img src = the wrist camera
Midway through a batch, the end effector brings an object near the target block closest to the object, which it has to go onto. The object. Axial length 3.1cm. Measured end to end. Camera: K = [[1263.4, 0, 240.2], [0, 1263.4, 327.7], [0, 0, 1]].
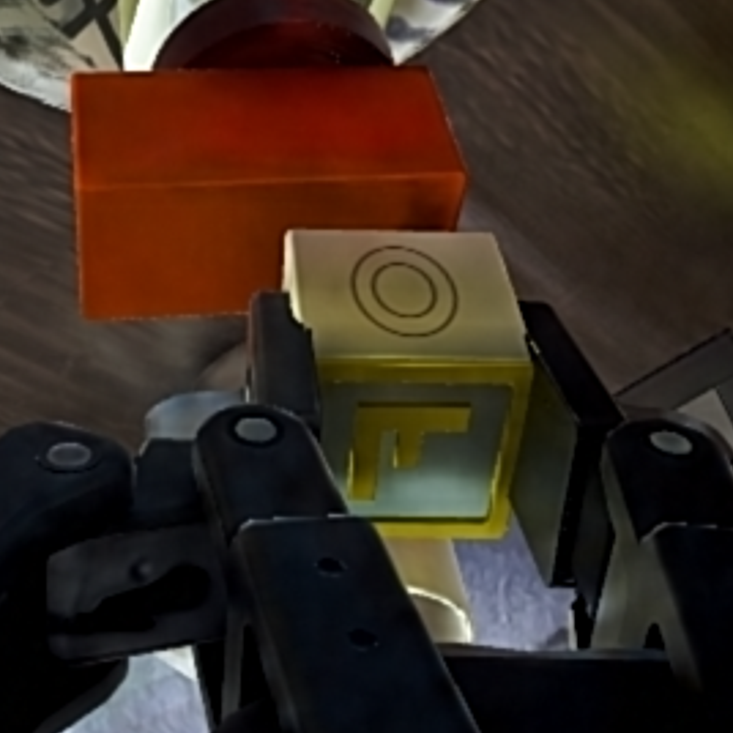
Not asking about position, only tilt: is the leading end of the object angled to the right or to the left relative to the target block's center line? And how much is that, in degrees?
right, 4 deg
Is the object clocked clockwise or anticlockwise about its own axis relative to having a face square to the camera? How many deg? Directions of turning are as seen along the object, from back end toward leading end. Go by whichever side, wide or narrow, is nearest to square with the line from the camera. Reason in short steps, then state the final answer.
Across its leading end, its midline runs from (280, 311) to (481, 314)
Square to the camera, that would run from (282, 331) to (481, 294)
So it's rolled about 14° clockwise
Answer: clockwise, 14 deg
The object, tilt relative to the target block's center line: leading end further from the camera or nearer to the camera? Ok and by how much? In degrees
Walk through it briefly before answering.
Leading end at (381, 313)
30 mm back along its center line: (406, 451)
If it were straight, that would be at (426, 479)
The difference has a component of 27.7 px nearer to the camera
At about 4.48 px/mm, that's 27.7 / 4.48 = 6.2 mm
Its back end leans asin(6.2 / 30) = 12° that way, so its leading end points further from the camera
Answer: further, 12 deg
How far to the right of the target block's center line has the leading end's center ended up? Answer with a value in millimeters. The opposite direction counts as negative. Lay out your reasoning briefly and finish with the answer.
Leading end at (381, 313), target block at (270, 252)
Gap along the axis ≈ 17.3 mm
Pushed straight on, it lands at (359, 232)
Its miss has a component of 90.9 px to the right
Scale that way ≈ 6.46 px/mm
Offset = 90.9 / 6.46 = 14.1 mm
Answer: +14.1
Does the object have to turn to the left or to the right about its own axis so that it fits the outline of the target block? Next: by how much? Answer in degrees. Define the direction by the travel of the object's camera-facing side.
right, 1 deg
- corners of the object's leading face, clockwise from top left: (285, 226), (496, 230), (467, 391), (275, 388)
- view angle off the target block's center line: 45 deg
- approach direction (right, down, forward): [-0.12, -0.73, 0.67]
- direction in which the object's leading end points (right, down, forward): [-0.02, -0.59, 0.80]
